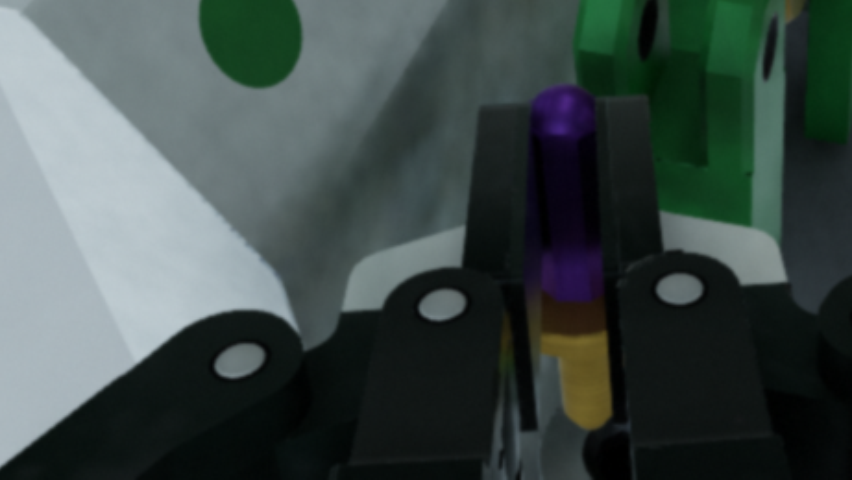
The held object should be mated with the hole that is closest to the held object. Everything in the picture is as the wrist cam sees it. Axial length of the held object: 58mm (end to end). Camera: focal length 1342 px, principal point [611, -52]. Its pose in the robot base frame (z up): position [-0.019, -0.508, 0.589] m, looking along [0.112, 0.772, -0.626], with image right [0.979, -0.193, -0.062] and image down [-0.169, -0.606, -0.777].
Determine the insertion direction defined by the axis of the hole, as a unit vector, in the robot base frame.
[0.00, 0.00, -1.00]
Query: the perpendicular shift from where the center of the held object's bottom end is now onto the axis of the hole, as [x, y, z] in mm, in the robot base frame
[4.1, -2.0, 0.0]
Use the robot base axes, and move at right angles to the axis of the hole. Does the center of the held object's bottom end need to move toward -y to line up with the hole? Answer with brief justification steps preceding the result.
Move to the right ≈ 4.2 mm, along [1.00, -0.09, 0.00]
Move further from the camera ≈ -1.6 mm, along [0.09, 1.00, 0.00]
y: 4.2 × -0.09 + -1.6 × 1.0 = -2.0 mm
Answer: Yes
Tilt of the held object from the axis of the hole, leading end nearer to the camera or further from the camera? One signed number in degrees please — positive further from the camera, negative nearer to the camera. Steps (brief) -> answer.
Leading end at [591, 417]
50 mm back along its center line: [566, 144]
If it were straight, that would be at [562, 192]
The difference has a component of 52.0 px further from the camera
At about 5.91 px/mm, that's 52.0 / 5.91 = 8.8 mm
Its back end leans asin(8.8 / 50) = 10° that way, so its leading end points nearer to the camera
Answer: -10
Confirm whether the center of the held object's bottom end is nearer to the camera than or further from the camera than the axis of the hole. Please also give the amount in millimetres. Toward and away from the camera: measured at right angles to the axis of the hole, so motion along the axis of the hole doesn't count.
Further, 1.6 mm
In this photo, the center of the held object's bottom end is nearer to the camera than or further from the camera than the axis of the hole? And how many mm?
Further, 1.6 mm
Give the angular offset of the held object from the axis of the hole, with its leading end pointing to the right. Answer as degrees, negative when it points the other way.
-1
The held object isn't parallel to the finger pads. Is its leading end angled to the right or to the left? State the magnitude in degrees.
Right, 1 deg
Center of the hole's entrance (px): [624, 451]
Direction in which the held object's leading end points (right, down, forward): [0.06, 0.88, 0.48]
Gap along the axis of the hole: 7.7 mm
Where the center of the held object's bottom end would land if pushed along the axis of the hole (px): [595, 445]
